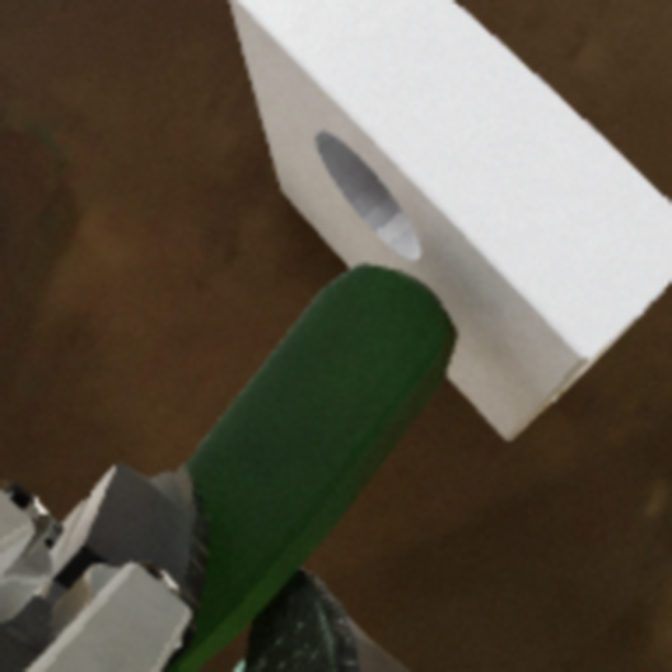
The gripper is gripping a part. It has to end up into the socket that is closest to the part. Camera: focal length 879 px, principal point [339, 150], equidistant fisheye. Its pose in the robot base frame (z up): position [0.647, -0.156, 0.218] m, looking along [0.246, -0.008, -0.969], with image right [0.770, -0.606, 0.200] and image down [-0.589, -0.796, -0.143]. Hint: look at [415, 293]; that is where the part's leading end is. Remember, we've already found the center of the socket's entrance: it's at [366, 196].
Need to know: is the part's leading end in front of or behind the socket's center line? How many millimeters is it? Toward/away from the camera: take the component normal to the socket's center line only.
Can't tell exactly from this view: probably between 14.0 mm in front and 3.0 mm in front. A closer look or another angle would help.
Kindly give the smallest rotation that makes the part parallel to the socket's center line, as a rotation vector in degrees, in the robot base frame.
[0, -12, -10]
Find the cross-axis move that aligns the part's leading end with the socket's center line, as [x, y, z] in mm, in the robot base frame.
[0.0, 17.1, -8.2]
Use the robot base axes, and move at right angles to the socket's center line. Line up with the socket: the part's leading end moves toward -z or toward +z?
-z
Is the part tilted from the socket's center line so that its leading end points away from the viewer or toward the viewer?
away
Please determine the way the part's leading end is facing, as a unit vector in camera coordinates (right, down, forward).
[0.60, -0.67, 0.44]
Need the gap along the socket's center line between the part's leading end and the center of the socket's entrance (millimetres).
5.5
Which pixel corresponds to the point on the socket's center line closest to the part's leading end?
[342, 215]
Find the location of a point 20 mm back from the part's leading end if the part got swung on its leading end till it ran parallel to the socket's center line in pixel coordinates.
[321, 370]
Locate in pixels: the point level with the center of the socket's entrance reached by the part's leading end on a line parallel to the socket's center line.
[439, 273]
